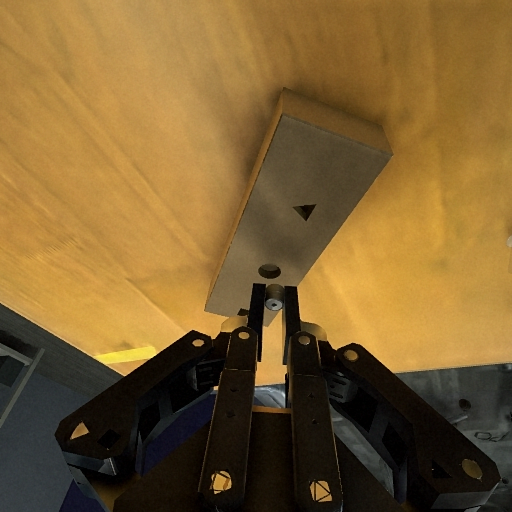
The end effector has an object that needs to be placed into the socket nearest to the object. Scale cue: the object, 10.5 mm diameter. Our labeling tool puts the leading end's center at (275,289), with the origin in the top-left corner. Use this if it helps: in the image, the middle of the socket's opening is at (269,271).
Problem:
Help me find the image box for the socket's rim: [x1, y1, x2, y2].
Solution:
[258, 264, 280, 278]
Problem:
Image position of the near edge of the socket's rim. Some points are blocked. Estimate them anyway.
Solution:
(269,264)
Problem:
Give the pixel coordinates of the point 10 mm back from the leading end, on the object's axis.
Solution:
(274,303)
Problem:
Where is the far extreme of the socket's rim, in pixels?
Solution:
(269,278)
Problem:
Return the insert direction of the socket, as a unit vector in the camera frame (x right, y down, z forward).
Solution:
[0.08, -0.73, 0.68]
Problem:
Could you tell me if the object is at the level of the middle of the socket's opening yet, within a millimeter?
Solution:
No
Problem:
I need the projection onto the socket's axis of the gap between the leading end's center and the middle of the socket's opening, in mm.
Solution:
18 mm
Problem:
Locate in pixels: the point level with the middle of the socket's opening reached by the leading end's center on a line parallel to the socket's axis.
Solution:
(276,265)
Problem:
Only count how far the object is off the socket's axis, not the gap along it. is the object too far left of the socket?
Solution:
no
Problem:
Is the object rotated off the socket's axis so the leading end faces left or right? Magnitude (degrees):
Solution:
0°
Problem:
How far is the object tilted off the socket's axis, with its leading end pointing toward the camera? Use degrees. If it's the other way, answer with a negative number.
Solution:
-6
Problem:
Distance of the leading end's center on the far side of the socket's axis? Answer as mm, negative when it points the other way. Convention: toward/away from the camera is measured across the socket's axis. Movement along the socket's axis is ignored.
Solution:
-6
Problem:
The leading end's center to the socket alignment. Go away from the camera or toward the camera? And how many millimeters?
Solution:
Away, 6 mm
